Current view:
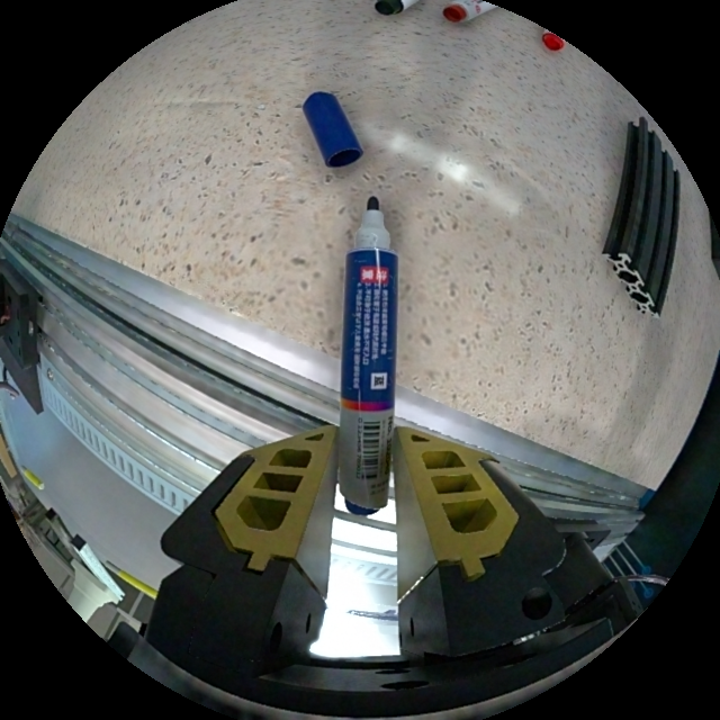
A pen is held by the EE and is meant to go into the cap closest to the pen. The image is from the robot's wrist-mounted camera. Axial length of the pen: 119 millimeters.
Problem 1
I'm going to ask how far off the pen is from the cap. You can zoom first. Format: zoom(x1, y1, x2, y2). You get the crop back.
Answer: zoom(260, 100, 450, 290)
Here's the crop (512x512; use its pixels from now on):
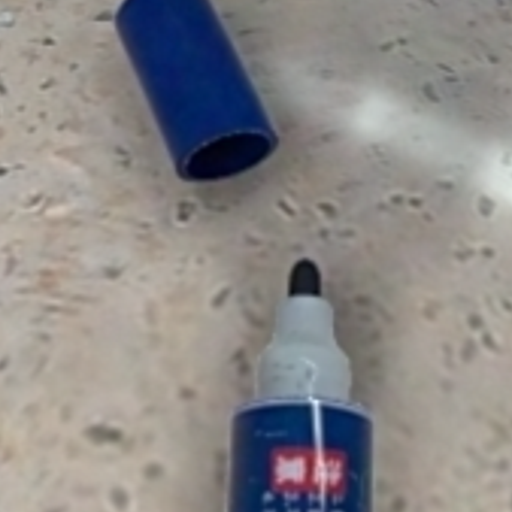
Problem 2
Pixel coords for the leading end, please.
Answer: (305, 259)
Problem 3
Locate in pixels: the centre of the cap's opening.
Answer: (227, 156)
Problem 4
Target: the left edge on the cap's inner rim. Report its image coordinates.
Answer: (186, 172)
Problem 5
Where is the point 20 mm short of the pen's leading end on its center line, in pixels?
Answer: (302, 389)
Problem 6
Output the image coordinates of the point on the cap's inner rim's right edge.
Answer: (269, 141)
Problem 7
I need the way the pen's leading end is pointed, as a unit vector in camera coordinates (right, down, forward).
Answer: [0.03, -0.99, -0.10]
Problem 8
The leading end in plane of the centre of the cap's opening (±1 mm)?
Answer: no
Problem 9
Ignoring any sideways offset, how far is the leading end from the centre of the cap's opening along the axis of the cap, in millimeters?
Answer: 19.6 mm
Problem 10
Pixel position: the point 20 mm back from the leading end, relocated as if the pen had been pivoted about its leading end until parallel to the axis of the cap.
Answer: (356, 389)
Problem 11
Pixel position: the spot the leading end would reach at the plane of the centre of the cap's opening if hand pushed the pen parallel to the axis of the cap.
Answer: (256, 147)
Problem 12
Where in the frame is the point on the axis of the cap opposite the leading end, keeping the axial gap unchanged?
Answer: (275, 268)
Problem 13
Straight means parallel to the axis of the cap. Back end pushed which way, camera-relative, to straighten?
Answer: Away from the camera.
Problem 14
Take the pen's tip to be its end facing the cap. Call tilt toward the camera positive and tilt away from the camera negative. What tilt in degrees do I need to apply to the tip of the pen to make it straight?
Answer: +14°
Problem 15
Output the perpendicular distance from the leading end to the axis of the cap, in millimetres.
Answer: 4.3
